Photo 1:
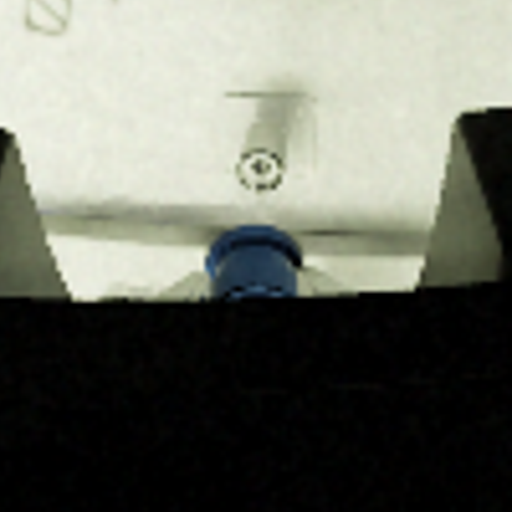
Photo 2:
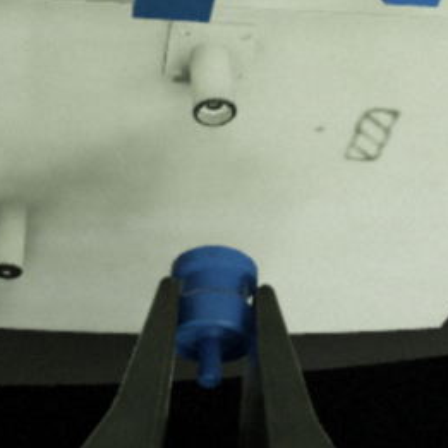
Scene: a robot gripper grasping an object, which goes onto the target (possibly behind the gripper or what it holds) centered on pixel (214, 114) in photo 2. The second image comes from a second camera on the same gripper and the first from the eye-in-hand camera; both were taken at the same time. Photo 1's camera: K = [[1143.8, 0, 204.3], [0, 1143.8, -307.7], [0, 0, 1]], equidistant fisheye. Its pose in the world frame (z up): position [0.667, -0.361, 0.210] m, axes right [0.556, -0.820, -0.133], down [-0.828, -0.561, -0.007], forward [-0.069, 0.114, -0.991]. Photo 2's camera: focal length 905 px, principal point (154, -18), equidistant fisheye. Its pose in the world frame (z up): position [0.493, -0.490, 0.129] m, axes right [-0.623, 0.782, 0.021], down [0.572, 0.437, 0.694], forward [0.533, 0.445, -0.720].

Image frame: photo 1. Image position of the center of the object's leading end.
(254, 261)
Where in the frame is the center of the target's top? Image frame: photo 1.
(260, 172)
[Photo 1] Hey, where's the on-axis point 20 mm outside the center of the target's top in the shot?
(248, 221)
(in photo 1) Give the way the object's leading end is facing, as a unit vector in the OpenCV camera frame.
[0.02, -0.13, 0.99]
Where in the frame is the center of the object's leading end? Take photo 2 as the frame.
(214, 269)
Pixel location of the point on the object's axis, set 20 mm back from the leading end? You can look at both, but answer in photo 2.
(209, 371)
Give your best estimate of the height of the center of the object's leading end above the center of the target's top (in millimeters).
34 mm
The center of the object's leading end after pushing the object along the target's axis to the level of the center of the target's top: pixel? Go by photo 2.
(203, 113)
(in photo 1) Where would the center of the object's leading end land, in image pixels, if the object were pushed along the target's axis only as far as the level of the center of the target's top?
(272, 173)
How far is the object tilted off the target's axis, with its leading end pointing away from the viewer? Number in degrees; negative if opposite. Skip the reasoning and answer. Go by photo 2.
+9
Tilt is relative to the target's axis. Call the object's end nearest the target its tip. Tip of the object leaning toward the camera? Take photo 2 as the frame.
No
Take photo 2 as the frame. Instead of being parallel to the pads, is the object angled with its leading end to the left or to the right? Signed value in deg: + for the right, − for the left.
0
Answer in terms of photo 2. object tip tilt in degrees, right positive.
5
